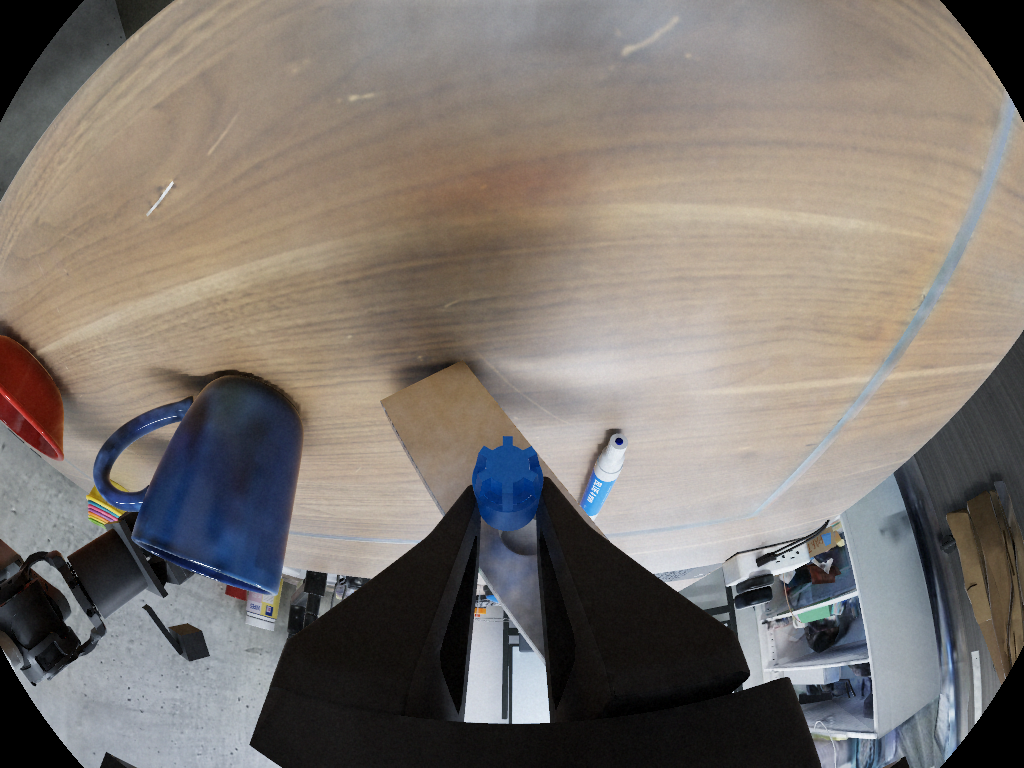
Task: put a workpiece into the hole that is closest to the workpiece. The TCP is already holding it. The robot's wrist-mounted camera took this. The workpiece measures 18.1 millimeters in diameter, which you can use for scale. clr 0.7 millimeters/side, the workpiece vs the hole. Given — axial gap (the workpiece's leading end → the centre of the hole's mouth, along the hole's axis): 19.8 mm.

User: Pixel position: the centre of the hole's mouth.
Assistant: (527, 528)
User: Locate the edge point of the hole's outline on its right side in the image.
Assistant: (555, 528)
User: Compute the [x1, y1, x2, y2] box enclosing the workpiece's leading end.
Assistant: [477, 475, 537, 531]
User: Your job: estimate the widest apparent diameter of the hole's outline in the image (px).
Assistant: 57 px
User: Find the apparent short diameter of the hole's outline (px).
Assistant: 53 px
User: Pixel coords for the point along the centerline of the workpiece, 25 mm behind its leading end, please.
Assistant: (507, 469)
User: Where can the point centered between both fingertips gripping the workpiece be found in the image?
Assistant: (508, 496)
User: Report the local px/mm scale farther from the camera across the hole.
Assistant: 2.7
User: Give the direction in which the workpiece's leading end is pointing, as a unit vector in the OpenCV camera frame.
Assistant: [-0.01, 0.59, 0.81]
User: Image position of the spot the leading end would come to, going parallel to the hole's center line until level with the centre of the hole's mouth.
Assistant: (508, 523)
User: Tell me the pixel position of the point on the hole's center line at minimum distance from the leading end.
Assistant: (529, 507)
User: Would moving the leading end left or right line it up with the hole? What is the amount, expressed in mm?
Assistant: right, 6 mm
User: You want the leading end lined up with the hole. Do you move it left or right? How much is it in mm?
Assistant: right, 6 mm
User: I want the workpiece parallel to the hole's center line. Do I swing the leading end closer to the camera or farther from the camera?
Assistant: closer
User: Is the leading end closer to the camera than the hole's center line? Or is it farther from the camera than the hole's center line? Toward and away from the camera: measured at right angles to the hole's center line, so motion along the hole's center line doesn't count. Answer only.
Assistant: farther
